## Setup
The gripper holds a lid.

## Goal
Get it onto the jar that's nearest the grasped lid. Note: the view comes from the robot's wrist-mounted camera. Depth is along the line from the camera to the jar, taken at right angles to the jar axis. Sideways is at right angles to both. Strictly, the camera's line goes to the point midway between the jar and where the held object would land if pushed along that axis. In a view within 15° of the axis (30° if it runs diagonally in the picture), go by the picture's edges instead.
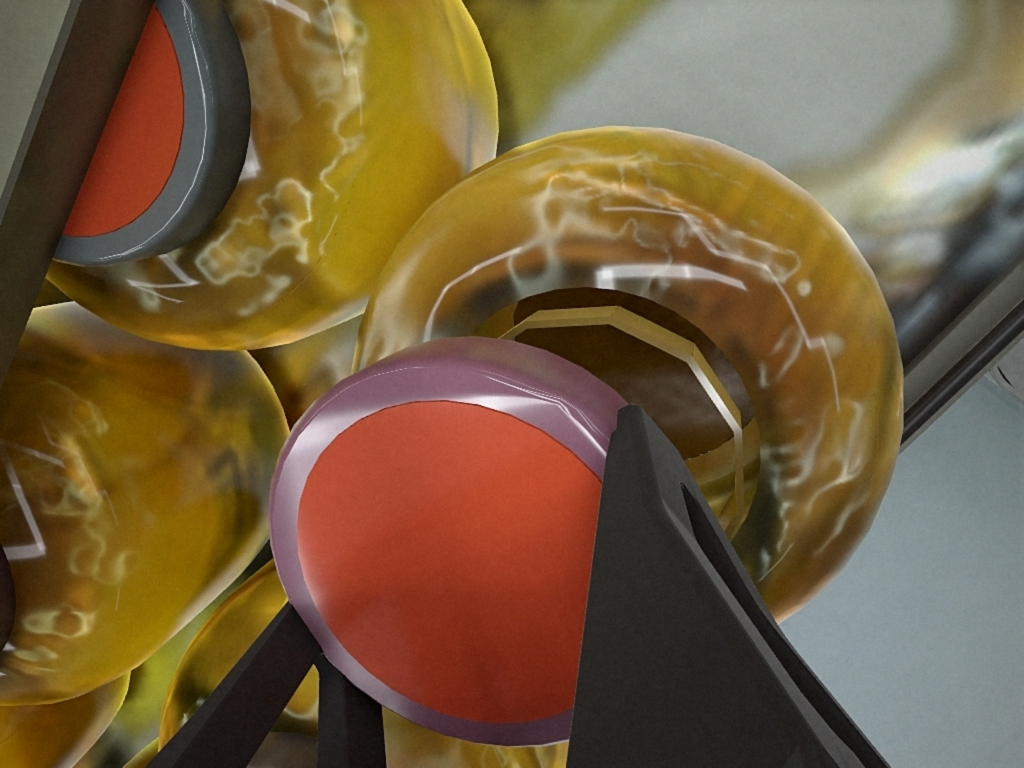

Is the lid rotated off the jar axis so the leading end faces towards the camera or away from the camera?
Towards
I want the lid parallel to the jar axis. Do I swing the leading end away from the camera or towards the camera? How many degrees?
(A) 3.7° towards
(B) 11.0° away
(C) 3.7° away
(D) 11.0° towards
C
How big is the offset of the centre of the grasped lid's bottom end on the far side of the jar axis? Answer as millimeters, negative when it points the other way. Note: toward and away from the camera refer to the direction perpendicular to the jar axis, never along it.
+11
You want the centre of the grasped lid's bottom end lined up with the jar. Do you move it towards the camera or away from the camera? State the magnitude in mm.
11 mm towards
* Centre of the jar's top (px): (578, 473)
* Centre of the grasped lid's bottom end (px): (487, 528)
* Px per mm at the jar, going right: 5.2
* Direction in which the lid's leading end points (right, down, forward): [0.28, -0.31, 0.91]
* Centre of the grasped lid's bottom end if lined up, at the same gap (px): (564, 506)
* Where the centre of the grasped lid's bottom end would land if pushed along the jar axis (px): (509, 494)
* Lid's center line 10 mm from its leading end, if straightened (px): (471, 554)
